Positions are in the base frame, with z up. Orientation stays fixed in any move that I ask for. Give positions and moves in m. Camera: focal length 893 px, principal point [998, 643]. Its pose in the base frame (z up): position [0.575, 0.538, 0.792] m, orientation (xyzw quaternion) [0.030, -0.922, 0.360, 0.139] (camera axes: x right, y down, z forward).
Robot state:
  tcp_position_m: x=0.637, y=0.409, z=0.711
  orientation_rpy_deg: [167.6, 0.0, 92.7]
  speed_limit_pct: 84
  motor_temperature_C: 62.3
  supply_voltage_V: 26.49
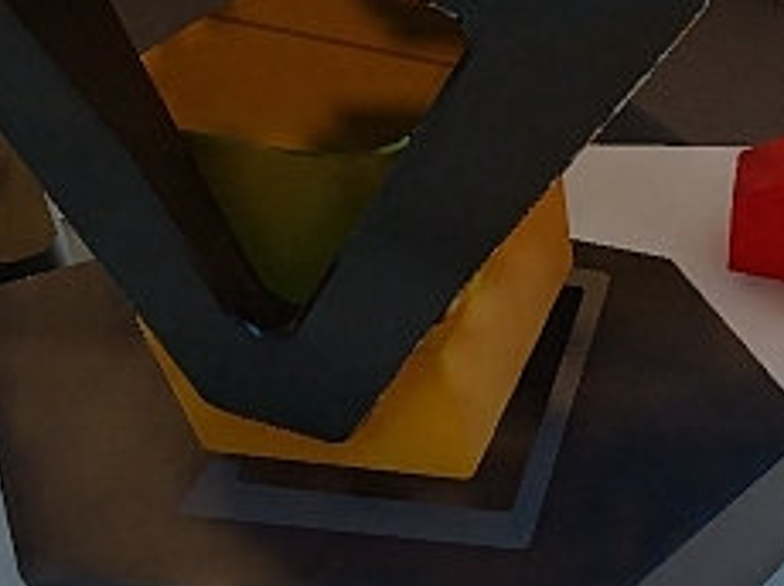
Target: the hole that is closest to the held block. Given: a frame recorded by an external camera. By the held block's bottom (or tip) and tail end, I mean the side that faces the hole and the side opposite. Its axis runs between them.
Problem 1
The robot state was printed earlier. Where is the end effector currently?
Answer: x=0.637, y=0.409, z=0.711
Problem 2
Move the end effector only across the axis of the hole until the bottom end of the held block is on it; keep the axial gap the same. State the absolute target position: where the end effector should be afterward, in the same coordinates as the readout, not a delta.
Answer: x=0.635, y=0.409, z=0.711
